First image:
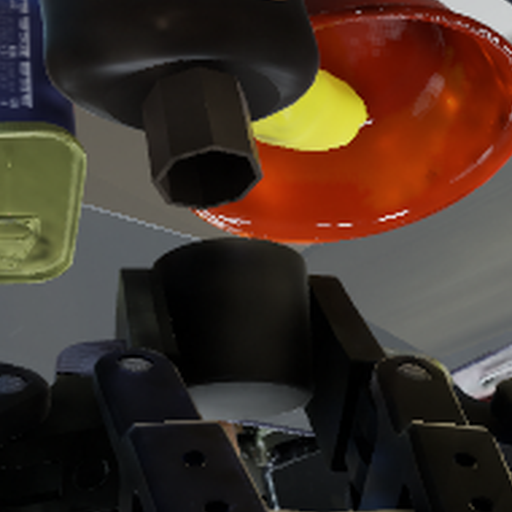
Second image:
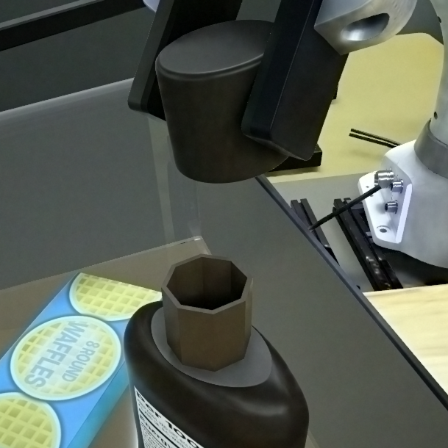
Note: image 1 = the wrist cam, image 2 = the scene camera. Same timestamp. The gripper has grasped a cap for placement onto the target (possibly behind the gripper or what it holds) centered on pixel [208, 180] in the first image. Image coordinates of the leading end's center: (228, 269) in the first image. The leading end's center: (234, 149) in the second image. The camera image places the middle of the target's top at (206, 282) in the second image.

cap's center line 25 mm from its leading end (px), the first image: (232, 395)
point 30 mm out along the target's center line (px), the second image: (202, 188)
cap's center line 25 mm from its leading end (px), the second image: (218, 52)
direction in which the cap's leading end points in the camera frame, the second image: [0.25, 0.71, 0.66]
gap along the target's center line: 32.4 mm
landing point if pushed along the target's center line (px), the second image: (233, 249)
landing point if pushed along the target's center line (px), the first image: (204, 137)

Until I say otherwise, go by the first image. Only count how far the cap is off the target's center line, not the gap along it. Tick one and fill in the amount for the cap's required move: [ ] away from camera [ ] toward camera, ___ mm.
Away from camera, 16.0 mm

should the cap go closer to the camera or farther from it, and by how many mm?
farther from the camera, 16.0 mm

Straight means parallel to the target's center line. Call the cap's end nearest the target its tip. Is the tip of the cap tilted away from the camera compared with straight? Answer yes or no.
no

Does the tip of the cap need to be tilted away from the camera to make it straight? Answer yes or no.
yes

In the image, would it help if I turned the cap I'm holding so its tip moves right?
No

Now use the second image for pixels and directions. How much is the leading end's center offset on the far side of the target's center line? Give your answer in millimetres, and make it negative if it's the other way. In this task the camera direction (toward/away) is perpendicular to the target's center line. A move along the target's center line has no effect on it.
14.1
